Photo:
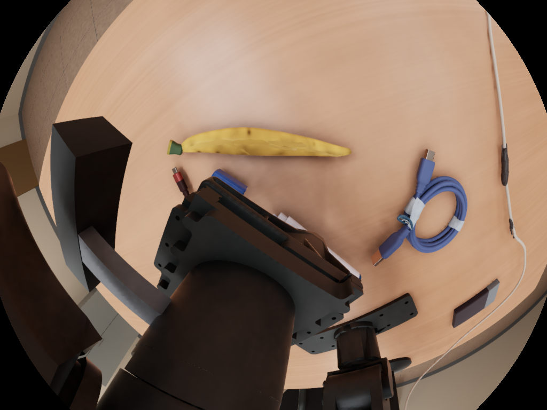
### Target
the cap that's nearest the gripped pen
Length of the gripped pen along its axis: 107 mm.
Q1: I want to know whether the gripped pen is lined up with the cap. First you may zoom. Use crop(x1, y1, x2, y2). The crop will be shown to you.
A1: crop(220, 150, 320, 250)
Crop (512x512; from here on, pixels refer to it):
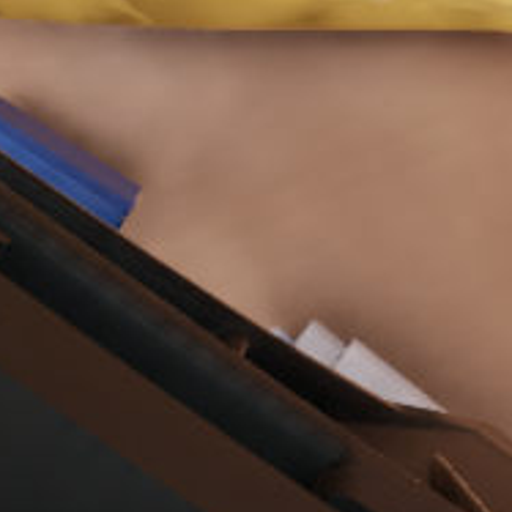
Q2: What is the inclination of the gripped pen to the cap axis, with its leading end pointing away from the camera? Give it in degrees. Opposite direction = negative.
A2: 8
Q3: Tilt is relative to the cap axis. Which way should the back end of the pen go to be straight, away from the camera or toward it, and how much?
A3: Away from the camera, 8 degrees.
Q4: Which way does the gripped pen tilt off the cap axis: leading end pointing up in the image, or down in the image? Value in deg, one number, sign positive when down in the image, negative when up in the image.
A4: -6
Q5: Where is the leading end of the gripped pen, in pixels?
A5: [266, 330]
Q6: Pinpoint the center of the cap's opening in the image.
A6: [115, 230]
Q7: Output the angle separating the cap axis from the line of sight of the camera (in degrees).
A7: 87°
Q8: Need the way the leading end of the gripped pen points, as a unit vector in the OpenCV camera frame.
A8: [-0.78, -0.63, 0.04]
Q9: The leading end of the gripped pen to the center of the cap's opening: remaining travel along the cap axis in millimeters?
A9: 31.9 mm
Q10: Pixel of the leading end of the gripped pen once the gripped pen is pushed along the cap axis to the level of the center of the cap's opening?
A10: [116, 230]
